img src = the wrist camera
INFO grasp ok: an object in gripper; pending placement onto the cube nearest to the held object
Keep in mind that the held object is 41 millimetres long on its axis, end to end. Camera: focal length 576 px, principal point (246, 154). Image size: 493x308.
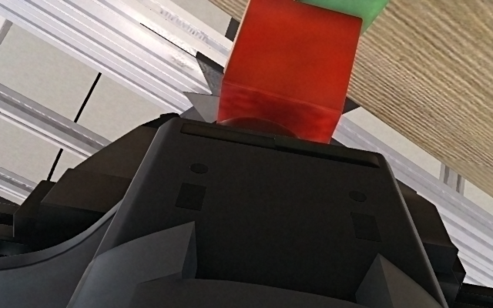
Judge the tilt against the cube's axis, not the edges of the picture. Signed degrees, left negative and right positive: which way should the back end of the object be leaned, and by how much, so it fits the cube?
-6°
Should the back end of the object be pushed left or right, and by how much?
Left, 6°
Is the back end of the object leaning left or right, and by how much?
Right, 6°
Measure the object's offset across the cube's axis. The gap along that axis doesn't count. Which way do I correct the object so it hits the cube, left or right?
right
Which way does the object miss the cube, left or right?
left
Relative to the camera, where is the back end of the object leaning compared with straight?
Toward the camera
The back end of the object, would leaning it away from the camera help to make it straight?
Yes
